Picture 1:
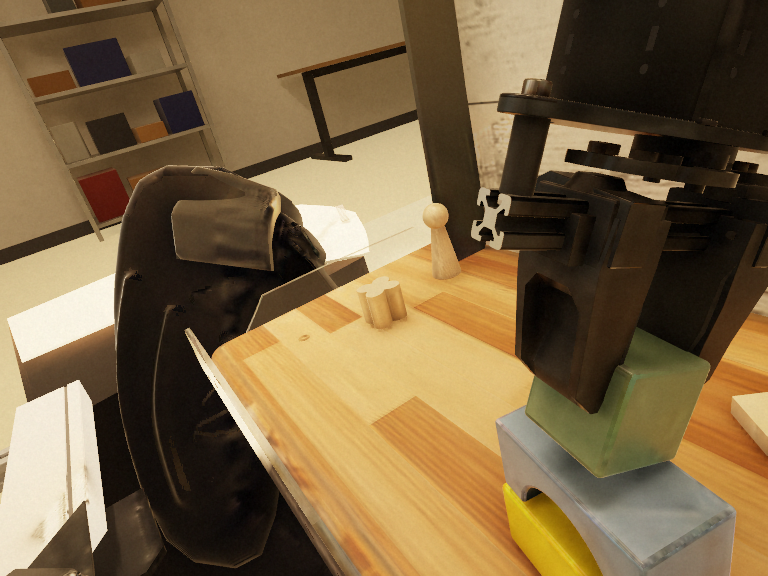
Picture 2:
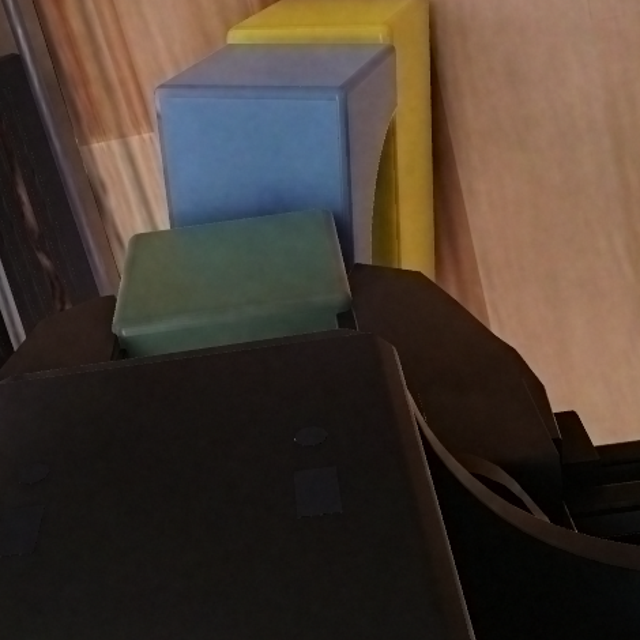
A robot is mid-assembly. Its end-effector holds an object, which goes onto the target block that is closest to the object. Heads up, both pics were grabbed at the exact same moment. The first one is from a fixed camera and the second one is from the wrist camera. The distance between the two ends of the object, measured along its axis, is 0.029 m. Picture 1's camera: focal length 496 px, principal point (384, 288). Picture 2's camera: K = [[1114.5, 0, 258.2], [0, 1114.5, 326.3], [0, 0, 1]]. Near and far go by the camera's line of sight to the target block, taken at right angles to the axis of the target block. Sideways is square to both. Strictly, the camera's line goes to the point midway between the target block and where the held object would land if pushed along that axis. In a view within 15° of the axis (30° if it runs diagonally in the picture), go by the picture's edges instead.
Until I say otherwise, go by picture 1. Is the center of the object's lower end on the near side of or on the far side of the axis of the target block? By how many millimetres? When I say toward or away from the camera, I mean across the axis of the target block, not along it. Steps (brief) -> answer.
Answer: Picture 1: leading end at (595, 437), target block at (596, 456)
Picture 2: leading end at (243, 306), target block at (260, 284)
Let g be the gap along the axis, d the offset away from picture 1's camera, and s the offset to the right in picture 1
s ≈ 0.2 mm
In picture 1 it looks 5.0 mm out along the axis: 0.7 g + 0.72 d = 5.0
In picture 2 it looks 4.2 mm out along the axis: 0.53 g - 0.85 d - 0.02 s = 4.2
Solving: g = 7.5 mm, d = -0.3 mm
So: near side, 0.3 mm
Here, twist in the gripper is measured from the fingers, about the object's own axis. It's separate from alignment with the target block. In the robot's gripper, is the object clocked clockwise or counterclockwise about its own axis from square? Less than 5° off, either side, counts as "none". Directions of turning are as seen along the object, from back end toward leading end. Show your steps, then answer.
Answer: Across its leading end, its midline runs from (559, 408) to (638, 471)
Square in the fingers, that would run from (558, 408) to (639, 471)
So it's rolled about 1° clockwise
So: none
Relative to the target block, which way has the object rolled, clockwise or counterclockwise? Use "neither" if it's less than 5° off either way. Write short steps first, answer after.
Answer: Across its leading end, its midline runs from (559, 408) to (638, 471)
Matched to the target block, that would run from (561, 408) to (636, 471)
So it's rolled about 3° counterclockwise
So: neither
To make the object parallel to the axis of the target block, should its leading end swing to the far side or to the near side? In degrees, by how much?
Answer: far side, 13°
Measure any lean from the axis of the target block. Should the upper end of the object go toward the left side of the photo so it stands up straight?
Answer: Yes
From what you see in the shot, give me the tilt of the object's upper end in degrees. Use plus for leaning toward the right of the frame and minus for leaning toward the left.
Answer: 18°
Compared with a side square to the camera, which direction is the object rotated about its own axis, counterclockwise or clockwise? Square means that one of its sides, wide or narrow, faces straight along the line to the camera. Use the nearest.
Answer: clockwise
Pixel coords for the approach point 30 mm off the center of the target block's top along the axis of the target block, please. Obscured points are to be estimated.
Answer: (590, 370)
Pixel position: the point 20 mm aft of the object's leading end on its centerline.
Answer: (616, 372)
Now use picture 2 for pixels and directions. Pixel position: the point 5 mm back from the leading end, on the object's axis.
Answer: (243, 322)
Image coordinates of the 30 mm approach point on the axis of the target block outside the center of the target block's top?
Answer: (179, 377)
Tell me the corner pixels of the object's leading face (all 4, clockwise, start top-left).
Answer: (127, 231), (331, 203), (350, 376), (162, 401)
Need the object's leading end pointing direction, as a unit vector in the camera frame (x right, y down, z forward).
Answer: [-0.03, -0.46, 0.89]
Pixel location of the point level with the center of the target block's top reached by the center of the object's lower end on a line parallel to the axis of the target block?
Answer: (260, 286)
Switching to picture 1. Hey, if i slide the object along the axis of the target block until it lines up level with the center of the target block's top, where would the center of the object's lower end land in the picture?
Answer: (596, 456)
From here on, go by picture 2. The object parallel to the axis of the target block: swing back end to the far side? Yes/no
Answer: yes
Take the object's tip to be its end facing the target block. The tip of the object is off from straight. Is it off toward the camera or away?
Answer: away
